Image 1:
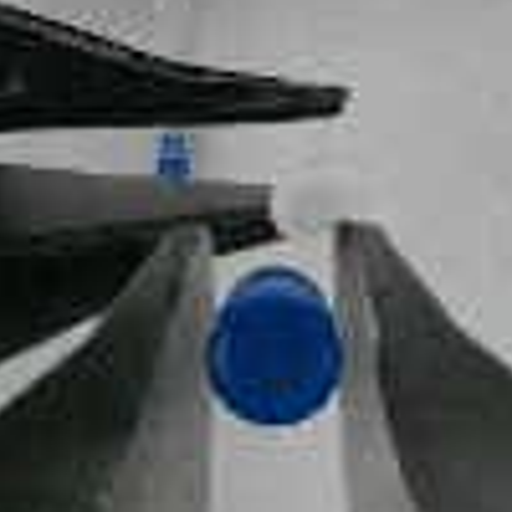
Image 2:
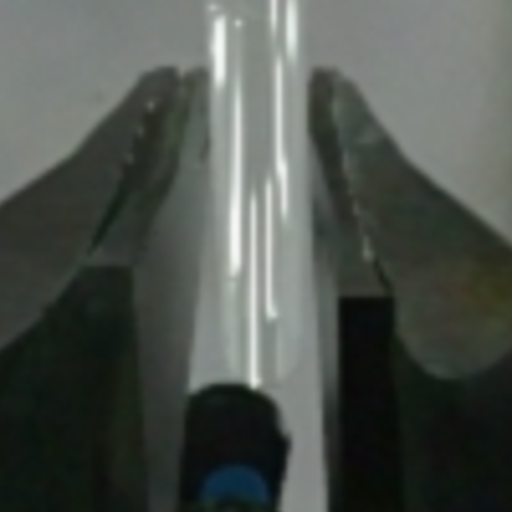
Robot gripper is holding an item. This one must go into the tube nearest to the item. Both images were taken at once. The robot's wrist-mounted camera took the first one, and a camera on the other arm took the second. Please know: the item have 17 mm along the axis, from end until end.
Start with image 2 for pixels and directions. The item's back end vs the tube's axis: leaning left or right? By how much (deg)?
Can't tell exactly from this view: probably between 4° left and 25° right. A closer look or another angle would help.

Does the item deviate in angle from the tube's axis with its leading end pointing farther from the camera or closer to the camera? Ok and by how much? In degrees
Unclear from this view: somewhere between 11° closer and 18° farther. A closer look or another angle would help.

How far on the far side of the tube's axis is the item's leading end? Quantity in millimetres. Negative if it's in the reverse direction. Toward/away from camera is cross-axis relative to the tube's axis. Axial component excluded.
-4.6
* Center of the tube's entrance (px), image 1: [315, 205]
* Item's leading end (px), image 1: [275, 312]
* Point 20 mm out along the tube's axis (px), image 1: [317, 237]
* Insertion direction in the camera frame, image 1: [0.02, -0.06, 1.00]
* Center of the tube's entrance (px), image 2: [263, 351]
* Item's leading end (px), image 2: [234, 493]
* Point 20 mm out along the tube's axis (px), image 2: [264, 422]
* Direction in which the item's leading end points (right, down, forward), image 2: [0.00, -0.77, -0.64]
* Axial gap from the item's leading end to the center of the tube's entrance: 33.6 mm
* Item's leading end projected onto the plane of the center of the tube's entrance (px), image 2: [227, 381]
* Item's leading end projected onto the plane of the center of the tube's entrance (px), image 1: [280, 245]

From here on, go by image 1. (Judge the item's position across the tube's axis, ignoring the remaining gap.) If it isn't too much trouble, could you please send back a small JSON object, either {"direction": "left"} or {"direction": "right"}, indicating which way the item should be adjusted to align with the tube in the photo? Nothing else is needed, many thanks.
{"direction": "right"}

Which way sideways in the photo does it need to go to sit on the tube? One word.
right
